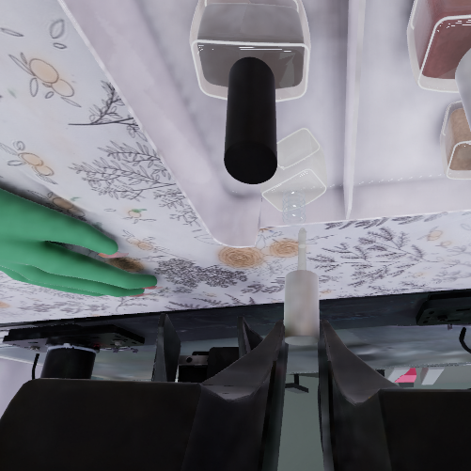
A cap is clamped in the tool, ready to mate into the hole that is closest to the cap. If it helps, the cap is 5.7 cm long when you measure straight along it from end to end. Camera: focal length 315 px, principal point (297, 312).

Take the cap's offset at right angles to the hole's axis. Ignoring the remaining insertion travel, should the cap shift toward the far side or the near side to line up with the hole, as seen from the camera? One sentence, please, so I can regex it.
It should shift toward the near side.
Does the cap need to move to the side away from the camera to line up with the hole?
No
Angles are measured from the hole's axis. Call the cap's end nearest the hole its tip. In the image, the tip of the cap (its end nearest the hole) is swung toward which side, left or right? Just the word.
right
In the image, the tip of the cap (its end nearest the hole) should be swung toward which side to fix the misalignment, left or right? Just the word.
left
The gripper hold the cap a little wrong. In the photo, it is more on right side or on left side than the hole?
Right side
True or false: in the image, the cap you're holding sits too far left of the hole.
False
